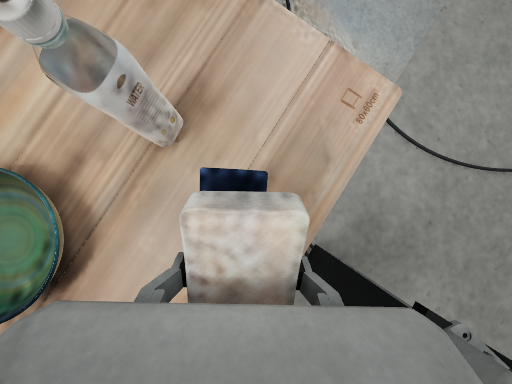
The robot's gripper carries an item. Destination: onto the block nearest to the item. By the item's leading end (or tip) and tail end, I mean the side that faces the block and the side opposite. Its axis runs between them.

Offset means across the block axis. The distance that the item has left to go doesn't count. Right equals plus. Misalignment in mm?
9.7 mm
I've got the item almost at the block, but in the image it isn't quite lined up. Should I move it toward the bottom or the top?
top
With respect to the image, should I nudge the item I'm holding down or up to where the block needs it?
up
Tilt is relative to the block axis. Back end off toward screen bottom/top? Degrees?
Toward screen bottom, 26.1°
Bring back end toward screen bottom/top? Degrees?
Toward screen top, 26.1°
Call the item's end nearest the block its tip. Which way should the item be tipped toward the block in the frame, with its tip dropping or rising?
dropping
